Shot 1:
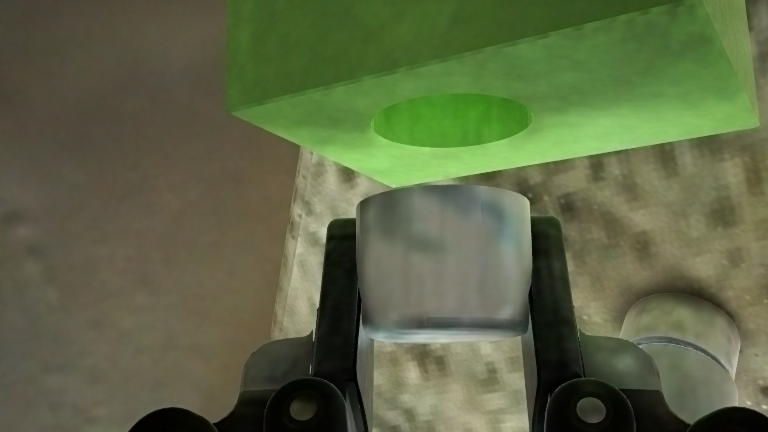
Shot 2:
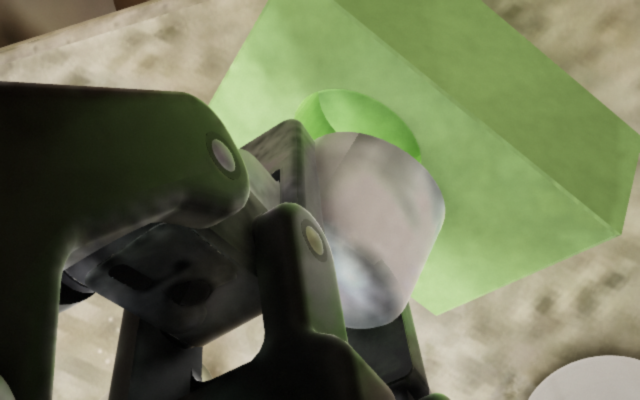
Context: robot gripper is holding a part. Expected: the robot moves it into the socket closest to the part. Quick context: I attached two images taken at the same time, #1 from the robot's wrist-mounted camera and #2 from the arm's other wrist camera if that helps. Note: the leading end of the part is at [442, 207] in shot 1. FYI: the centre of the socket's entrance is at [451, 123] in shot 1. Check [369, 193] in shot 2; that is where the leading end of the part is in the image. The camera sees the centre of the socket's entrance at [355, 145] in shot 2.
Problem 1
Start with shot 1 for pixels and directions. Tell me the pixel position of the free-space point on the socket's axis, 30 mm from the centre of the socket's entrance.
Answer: [457, 270]
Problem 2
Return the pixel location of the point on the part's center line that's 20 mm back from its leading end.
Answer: [445, 320]
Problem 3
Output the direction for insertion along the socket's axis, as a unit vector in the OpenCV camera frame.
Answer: [-0.02, -0.97, 0.23]
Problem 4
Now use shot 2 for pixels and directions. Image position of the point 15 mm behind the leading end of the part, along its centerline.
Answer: [338, 248]
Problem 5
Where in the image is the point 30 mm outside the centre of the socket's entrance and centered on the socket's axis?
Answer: [297, 238]
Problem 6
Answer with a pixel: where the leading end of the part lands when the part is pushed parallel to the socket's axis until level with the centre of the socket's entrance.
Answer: [408, 124]
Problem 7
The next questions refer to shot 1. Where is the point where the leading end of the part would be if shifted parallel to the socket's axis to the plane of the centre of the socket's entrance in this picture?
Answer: [438, 93]
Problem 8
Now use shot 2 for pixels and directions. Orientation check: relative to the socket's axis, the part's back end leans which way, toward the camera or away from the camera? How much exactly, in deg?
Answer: toward, 1°
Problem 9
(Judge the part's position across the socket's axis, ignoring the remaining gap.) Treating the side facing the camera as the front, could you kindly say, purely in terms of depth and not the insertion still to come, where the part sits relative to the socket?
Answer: In front of it
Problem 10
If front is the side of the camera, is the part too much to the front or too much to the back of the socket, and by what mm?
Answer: Too much to the front, 14.7 mm.
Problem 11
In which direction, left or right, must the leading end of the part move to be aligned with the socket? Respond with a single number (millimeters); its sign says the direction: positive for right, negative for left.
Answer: -7.8
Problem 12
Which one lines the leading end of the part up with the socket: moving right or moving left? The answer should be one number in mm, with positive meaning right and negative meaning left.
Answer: -7.8
